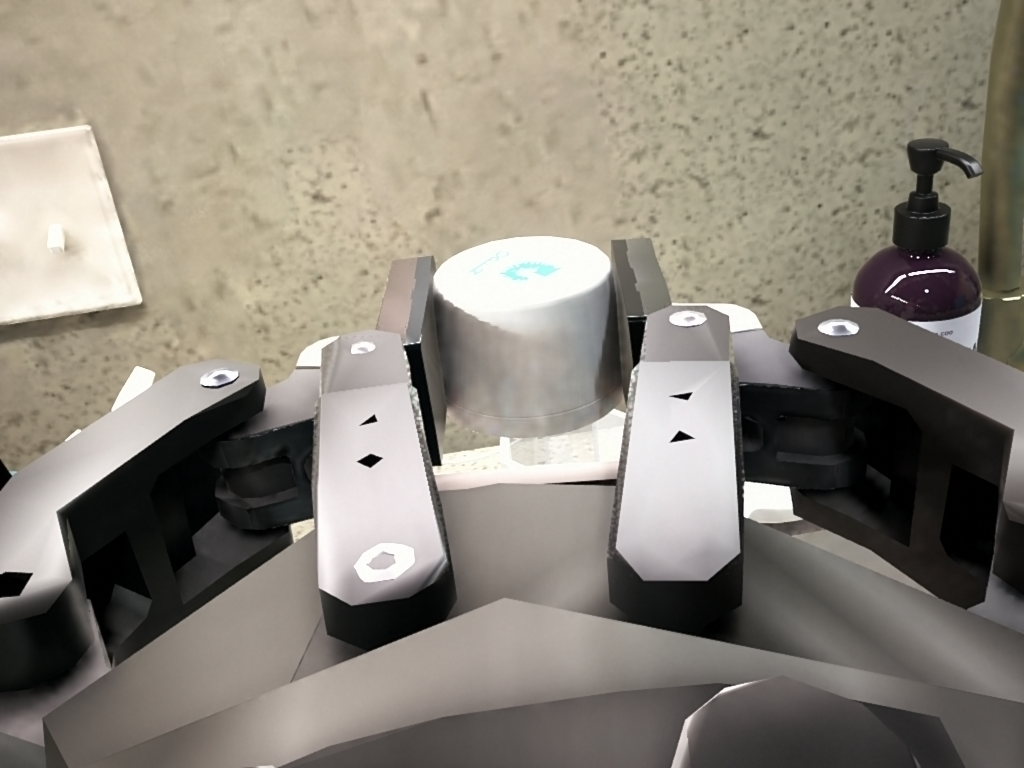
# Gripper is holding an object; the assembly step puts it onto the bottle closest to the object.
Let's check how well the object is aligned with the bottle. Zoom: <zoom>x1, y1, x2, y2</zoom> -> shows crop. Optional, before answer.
<zoom>360, 170, 700, 510</zoom>
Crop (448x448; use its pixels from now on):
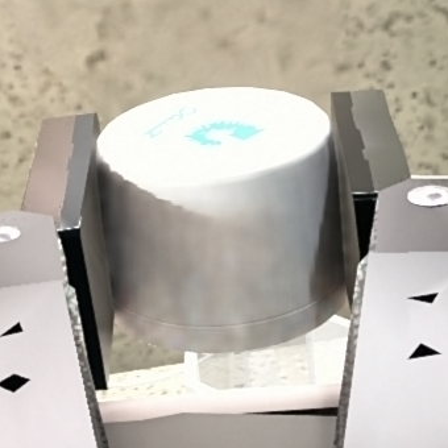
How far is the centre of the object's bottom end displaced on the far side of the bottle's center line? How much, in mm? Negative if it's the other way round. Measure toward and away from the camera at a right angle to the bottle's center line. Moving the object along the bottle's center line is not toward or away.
+1.8
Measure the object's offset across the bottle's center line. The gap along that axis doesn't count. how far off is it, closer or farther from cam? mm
farther, 1.8 mm
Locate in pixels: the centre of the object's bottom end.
(228, 290)
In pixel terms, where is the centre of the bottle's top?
(278, 355)
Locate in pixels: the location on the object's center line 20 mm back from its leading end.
(214, 152)
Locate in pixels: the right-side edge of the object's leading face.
(351, 278)
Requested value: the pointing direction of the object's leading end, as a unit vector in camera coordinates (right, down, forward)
[0.10, 0.87, 0.48]
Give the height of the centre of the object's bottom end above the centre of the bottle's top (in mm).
9.7 mm
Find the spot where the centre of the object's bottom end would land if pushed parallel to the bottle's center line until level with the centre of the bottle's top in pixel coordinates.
(235, 352)
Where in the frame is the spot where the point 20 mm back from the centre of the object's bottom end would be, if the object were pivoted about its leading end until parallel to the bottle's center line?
(214, 151)
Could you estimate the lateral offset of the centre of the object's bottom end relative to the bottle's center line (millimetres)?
6.1 mm
